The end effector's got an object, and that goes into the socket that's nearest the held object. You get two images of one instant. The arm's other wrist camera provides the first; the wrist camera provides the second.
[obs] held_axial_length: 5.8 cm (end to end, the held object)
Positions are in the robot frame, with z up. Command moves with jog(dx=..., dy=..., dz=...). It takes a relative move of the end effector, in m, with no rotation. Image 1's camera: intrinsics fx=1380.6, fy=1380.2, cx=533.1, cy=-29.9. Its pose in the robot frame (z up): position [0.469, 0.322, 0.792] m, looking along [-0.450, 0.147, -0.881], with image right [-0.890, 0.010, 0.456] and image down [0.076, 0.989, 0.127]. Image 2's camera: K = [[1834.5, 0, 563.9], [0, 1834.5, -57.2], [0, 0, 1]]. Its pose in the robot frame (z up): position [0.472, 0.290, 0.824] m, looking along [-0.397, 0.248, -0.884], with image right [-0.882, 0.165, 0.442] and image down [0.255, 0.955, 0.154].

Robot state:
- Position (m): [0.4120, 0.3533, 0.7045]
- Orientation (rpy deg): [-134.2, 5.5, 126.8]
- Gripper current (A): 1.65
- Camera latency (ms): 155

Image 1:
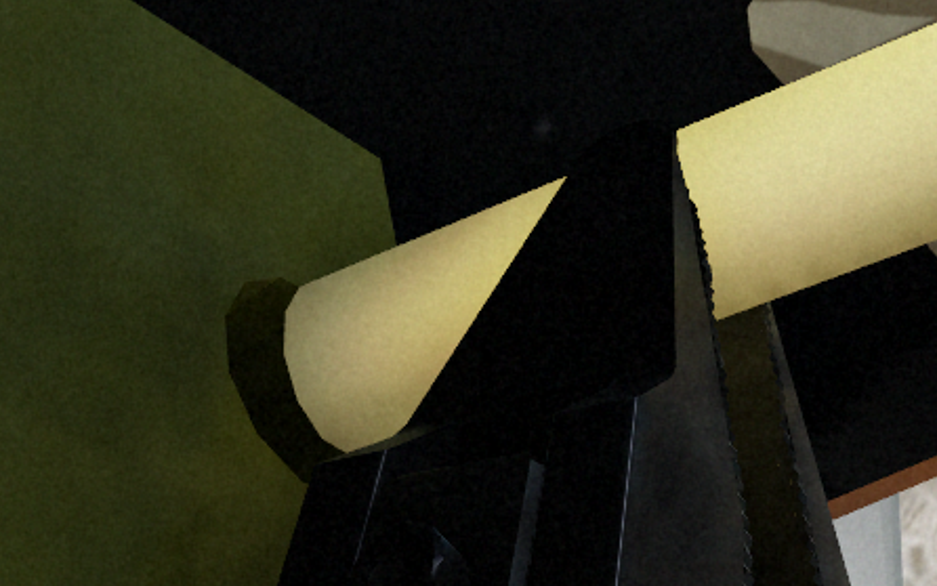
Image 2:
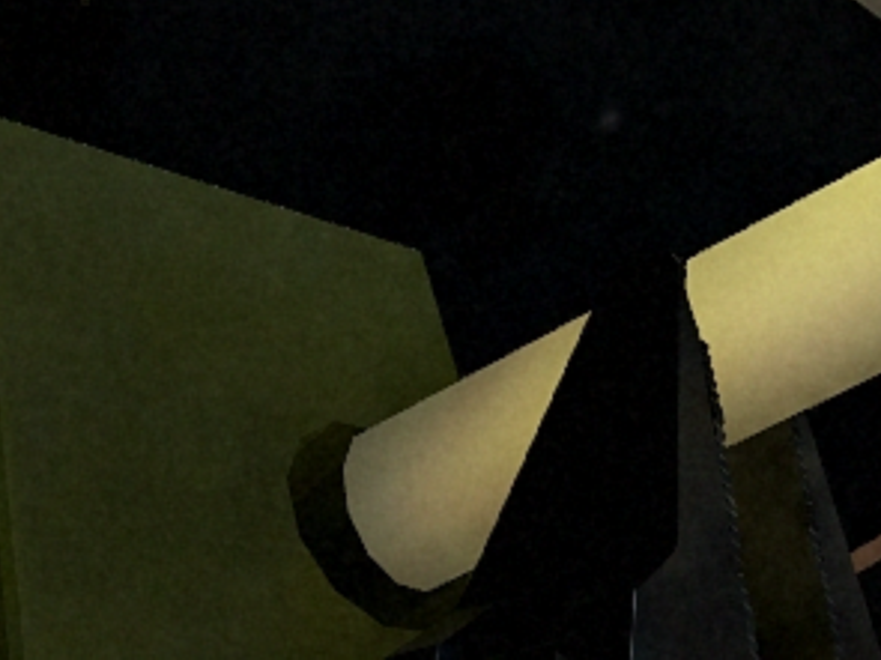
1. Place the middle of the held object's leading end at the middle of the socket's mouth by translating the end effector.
jog(dx=0.0015, dy=0.0017, dz=-0.0017)
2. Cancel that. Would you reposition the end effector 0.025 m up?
jog(dx=0.0000, dy=0.0000, dz=0.0250)
